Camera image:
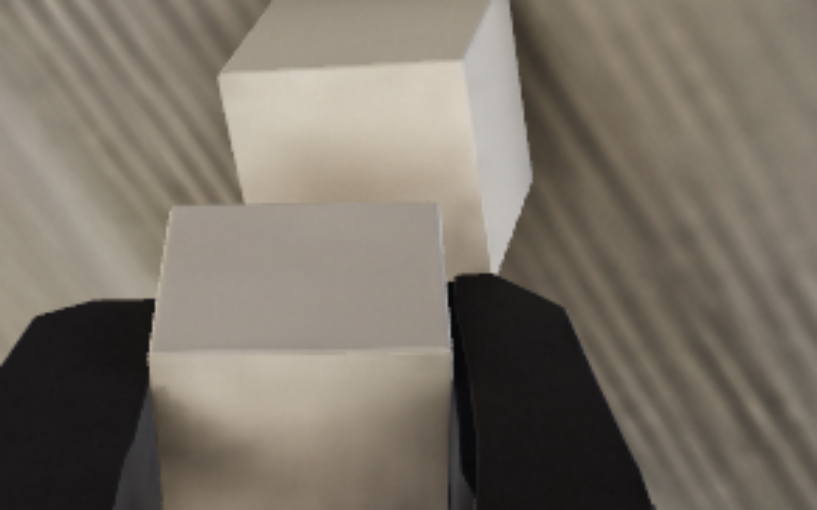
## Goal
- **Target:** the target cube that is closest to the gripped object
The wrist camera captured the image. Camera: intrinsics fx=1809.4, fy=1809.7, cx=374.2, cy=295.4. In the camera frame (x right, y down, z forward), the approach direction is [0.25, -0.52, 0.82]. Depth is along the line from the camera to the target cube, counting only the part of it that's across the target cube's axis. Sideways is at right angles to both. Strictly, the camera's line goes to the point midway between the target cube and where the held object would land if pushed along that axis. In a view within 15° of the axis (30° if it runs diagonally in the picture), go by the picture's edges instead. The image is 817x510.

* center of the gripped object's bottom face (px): (308, 315)
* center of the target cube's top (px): (356, 182)
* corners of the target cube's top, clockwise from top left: (212, 71), (464, 60), (496, 290), (260, 291)
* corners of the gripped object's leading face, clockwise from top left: (169, 202), (439, 198), (436, 418), (187, 422)
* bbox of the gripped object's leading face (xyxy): [169, 198, 439, 422]
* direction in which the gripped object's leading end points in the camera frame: [-0.02, -0.56, 0.83]
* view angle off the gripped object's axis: 35°
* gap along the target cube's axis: 21 mm
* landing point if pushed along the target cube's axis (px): (356, 225)
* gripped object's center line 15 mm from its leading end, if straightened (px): (269, 389)
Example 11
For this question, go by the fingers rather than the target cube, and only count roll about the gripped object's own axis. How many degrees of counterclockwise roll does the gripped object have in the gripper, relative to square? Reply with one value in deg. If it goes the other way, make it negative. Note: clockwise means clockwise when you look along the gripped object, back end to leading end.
0
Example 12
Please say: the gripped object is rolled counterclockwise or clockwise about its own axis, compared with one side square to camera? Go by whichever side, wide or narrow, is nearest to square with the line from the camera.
counterclockwise
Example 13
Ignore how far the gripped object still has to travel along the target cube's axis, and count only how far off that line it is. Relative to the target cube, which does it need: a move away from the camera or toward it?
toward
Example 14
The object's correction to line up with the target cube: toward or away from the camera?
Toward
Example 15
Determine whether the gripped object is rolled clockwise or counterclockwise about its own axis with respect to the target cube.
clockwise
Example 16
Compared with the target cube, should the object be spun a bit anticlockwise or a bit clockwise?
anticlockwise
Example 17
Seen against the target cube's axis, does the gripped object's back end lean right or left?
right
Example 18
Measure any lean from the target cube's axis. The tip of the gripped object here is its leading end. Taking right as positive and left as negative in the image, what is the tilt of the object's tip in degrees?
-15°
